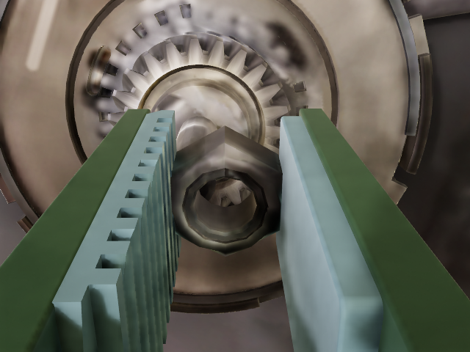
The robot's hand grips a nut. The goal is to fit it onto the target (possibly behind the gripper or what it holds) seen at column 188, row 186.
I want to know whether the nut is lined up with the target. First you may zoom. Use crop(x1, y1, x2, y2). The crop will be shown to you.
crop(120, 90, 350, 320)
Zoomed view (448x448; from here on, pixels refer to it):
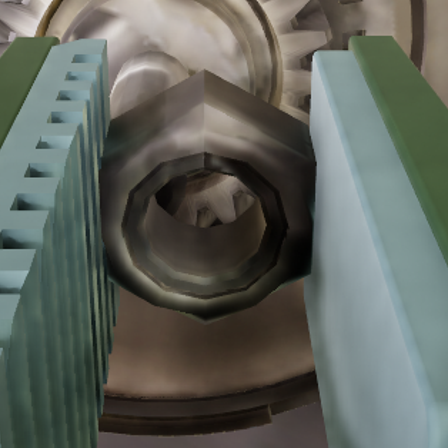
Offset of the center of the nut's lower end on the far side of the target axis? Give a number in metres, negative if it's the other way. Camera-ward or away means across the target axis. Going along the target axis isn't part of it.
-0.0025
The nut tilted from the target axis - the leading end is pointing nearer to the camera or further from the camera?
nearer
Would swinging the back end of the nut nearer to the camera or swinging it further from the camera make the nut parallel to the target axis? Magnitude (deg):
7 degrees nearer
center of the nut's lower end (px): [205, 178]
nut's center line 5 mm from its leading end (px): [205, 207]
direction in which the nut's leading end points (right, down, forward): [-0.01, -0.44, 0.90]
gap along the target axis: 0.0030 m
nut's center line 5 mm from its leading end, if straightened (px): [205, 200]
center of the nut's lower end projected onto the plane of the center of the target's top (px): [205, 167]
